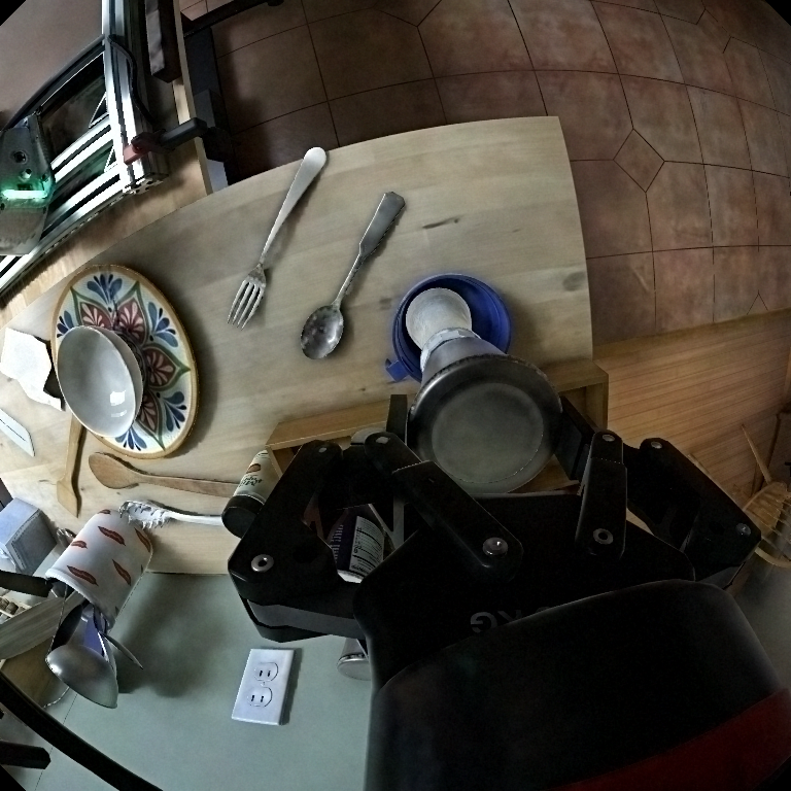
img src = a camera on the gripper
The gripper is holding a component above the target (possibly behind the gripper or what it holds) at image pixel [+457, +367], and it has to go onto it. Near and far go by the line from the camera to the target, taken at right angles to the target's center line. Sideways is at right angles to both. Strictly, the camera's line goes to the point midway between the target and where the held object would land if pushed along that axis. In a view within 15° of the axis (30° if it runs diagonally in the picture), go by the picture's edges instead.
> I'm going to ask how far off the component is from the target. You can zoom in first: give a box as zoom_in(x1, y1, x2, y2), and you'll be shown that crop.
zoom_in(390, 280, 590, 480)
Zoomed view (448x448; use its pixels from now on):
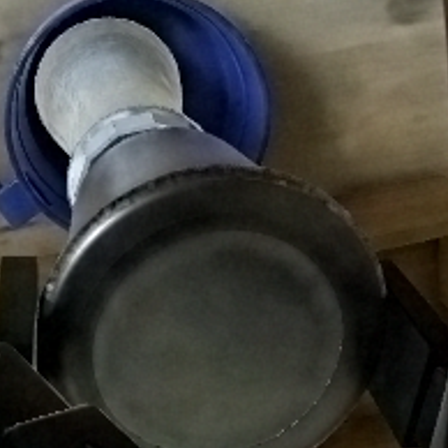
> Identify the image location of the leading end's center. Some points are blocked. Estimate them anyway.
(170, 223)
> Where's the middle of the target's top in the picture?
(150, 196)
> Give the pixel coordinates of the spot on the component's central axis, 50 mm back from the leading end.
(207, 316)
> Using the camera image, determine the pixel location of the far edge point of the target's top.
(175, 260)
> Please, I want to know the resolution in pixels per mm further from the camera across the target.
3.2
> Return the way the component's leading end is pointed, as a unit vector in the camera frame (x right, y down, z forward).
[0.03, -0.39, 0.92]
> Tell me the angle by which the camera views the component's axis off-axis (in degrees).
22 degrees
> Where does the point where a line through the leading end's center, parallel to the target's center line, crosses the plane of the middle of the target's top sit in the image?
(149, 172)
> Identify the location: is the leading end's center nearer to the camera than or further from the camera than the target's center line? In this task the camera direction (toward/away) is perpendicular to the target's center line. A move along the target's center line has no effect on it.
Nearer
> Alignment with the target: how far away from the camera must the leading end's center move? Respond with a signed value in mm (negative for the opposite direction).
7.2
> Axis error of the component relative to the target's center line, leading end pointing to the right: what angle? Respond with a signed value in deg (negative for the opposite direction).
0
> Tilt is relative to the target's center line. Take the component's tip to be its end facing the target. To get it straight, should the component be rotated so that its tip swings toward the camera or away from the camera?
Toward the camera
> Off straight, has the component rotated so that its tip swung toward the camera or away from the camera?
Away from the camera
